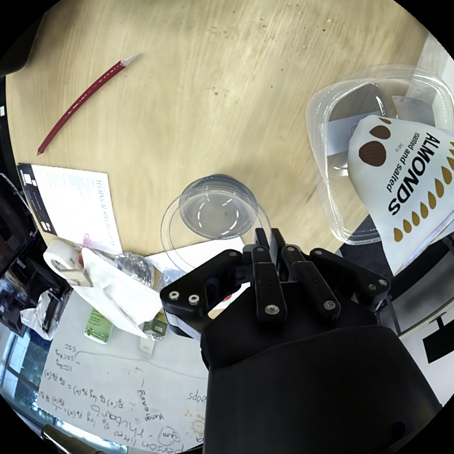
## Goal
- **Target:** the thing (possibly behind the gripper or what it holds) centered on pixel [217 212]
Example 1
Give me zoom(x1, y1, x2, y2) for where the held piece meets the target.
zoom(160, 150, 310, 300)
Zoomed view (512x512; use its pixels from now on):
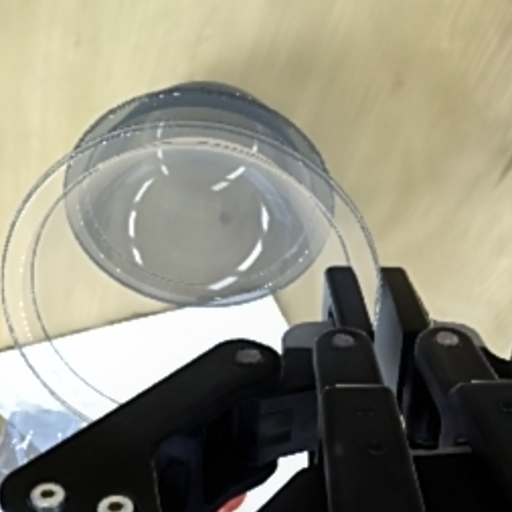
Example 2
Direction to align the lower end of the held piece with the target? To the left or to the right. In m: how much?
left, 0.0019 m
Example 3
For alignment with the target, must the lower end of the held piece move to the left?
yes
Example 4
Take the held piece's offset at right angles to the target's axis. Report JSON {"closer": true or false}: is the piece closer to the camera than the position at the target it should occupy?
{"closer": true}
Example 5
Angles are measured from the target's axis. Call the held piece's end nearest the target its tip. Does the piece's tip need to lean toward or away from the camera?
It needs to lean toward the camera.
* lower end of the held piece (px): (200, 224)
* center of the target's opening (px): (196, 214)
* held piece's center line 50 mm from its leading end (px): (188, 305)
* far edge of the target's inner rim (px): (184, 298)
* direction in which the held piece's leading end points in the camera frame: [0.03, -0.47, 0.88]
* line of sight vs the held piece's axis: 25 degrees
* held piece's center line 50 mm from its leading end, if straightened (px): (184, 343)
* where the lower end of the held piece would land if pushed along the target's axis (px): (205, 188)
